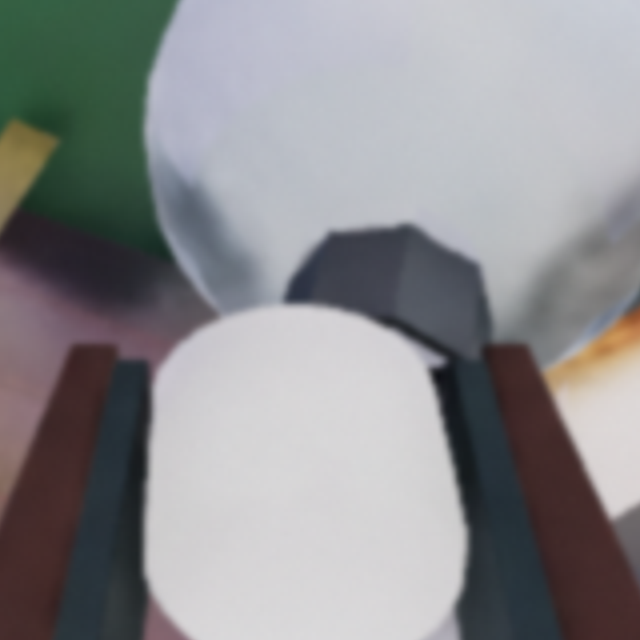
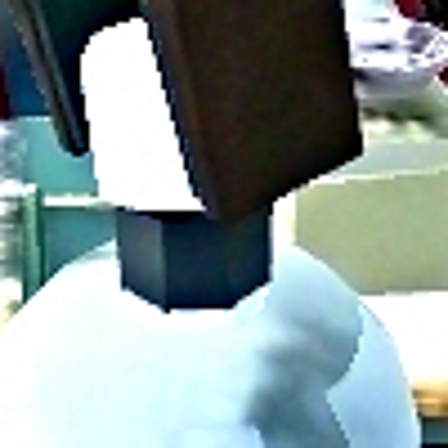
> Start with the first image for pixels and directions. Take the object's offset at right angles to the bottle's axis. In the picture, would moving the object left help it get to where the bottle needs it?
No
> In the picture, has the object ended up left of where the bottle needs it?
Yes
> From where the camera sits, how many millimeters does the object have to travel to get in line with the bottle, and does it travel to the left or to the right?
7.4 mm, to the right
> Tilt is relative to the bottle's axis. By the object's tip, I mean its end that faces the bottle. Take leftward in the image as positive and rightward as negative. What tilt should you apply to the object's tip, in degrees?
-12°
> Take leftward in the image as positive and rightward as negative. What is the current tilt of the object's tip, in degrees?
12°
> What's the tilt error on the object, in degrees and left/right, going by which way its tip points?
12° left
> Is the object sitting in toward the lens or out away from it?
in
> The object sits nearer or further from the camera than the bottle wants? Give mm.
Nearer, 1.8 mm.
